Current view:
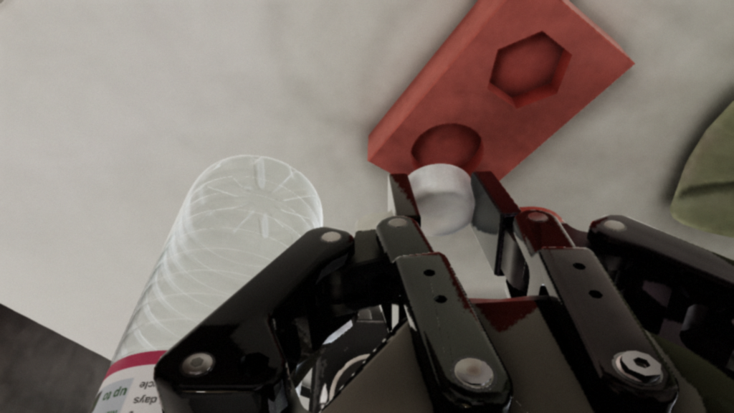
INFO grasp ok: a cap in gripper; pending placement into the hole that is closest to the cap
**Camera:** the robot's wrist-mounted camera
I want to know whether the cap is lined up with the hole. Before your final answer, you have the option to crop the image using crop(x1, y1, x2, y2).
crop(340, 100, 540, 300)
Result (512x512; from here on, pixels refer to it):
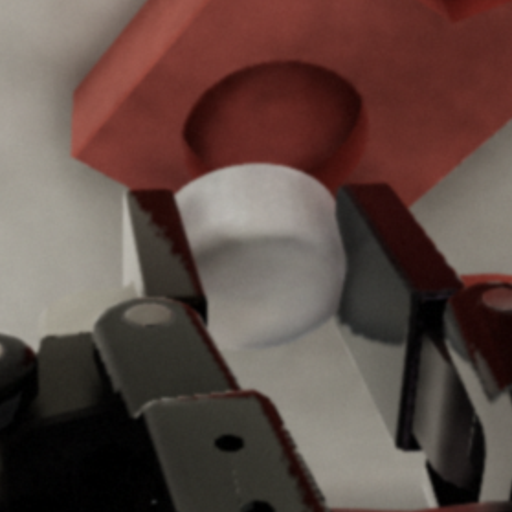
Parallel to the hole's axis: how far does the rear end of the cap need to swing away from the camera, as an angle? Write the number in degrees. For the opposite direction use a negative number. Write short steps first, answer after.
If it were straight, the cap would be seen about 42° from end-on
It's seen about 46° from end-on
Its rear end leans 46 - 42 = 4° away from the camera, so its leading end points toward the camera
Answer: -4
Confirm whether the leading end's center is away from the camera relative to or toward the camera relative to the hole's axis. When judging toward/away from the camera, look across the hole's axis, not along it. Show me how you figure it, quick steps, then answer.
Leading end at (246, 231), hole at (274, 139)
Gap along the axis ≈ 15.3 mm
Pushed straight in, it lands at (238, 167)
Its miss has a component of 22.0 px away from the camera
Scale that way ≈ 4.98 px/mm
Offset = 22.0 / 4.98 = 4.4 mm
Answer: away
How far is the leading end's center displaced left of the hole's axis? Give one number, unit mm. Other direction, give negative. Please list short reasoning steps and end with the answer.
Leading end at (246, 231), hole at (274, 139)
Gap along the axis ≈ 15.3 mm
Pushed straight in, it lands at (238, 167)
Its miss has a component of 39.9 px left
Scale that way ≈ 6.44 px/mm
Offset = 39.9 / 6.44 = 6.2 mm
Answer: 6.2
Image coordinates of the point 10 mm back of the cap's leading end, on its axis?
(253, 281)
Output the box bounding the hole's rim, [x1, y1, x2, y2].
[181, 60, 369, 209]
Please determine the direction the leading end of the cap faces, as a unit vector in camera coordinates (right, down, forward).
[-0.01, -0.74, 0.67]
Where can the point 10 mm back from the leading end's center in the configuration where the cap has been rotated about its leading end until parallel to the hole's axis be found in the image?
(252, 277)
